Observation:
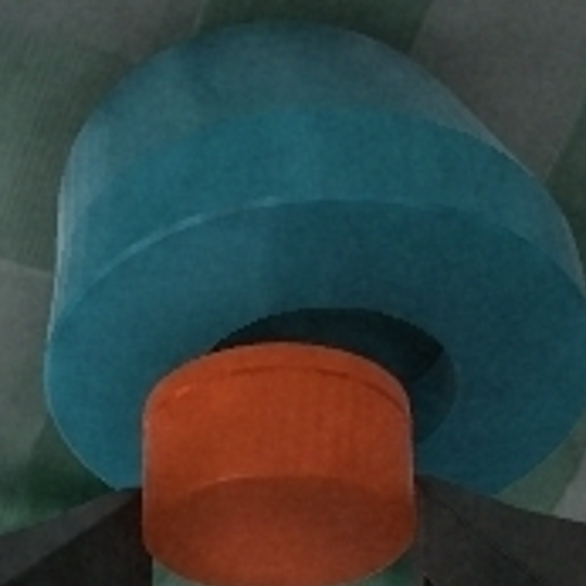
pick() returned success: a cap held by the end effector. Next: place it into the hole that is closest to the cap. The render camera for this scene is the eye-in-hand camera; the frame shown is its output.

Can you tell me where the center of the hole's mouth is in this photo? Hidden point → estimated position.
x=324, y=395
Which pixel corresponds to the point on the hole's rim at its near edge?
x=323, y=307
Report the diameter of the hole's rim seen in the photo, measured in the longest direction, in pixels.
267 px
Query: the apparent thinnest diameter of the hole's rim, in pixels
163 px
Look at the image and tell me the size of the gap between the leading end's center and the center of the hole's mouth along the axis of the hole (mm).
3.7 mm
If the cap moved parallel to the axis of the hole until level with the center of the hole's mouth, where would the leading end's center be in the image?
x=277, y=394
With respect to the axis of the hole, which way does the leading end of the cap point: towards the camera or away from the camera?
Towards
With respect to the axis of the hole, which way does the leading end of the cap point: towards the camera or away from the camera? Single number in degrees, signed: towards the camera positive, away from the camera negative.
5
